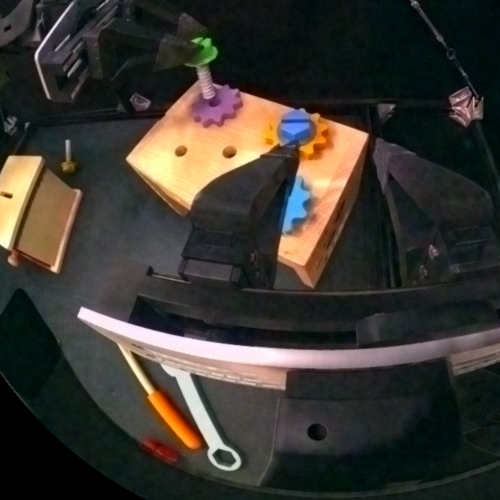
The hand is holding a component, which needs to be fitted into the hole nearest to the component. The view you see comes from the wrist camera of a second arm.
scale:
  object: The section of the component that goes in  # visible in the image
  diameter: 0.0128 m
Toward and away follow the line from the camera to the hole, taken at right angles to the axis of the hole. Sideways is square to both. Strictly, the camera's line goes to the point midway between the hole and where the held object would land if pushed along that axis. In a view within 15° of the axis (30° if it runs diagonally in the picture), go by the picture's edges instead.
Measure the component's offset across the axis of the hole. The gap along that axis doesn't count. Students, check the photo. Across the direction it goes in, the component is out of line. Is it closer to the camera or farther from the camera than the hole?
Farther
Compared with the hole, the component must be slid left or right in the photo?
Right
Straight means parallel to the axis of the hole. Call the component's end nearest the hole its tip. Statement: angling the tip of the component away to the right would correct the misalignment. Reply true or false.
true
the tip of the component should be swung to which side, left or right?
right
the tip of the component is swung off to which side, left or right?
left
